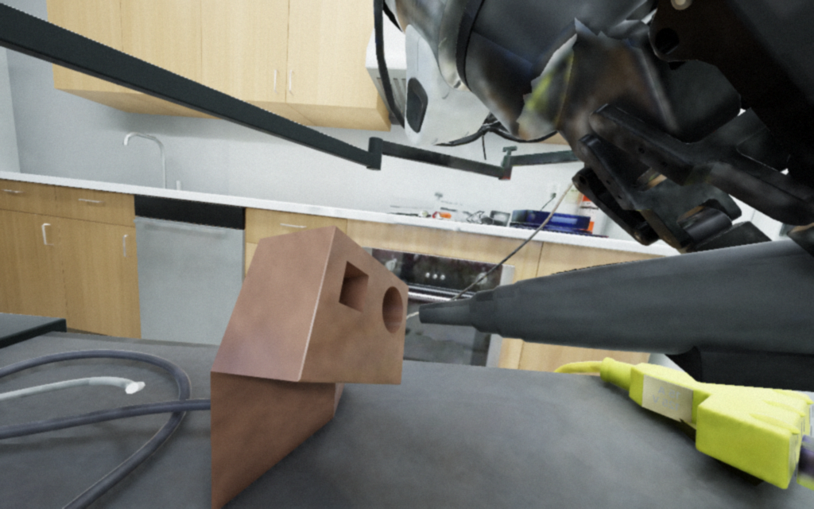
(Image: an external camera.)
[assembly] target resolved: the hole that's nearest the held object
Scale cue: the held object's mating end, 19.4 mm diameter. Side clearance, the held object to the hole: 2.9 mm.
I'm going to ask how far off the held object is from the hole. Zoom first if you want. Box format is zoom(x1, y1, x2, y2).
zoom(360, 210, 600, 450)
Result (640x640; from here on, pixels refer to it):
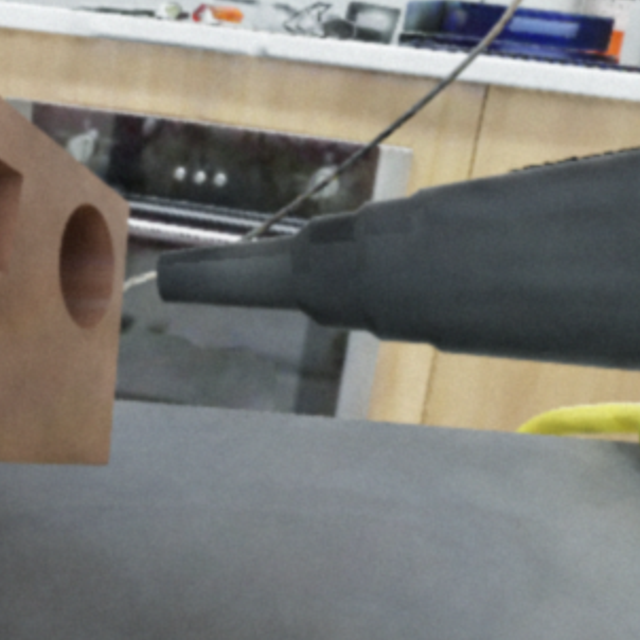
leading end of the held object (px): (165, 277)
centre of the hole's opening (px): (88, 265)
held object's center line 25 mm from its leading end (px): (291, 272)
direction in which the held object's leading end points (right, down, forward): [-0.92, 0.12, 0.38]
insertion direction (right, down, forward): [-0.91, 0.10, 0.39]
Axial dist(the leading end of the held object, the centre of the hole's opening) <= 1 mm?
no
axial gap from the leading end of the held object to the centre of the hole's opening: 16 mm
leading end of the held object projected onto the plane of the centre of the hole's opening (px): (93, 278)
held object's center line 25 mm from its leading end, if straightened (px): (291, 275)
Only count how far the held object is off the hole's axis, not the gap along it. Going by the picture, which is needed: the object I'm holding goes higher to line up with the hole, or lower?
higher
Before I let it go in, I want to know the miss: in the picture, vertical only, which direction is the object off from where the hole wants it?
Down
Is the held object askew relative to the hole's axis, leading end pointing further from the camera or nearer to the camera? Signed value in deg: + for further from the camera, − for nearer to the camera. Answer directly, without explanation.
-1
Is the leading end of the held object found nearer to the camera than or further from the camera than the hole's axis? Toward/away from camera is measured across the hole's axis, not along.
further
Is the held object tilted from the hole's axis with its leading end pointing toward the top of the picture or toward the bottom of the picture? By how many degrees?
1° down
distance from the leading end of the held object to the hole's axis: 3 mm
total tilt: 2°
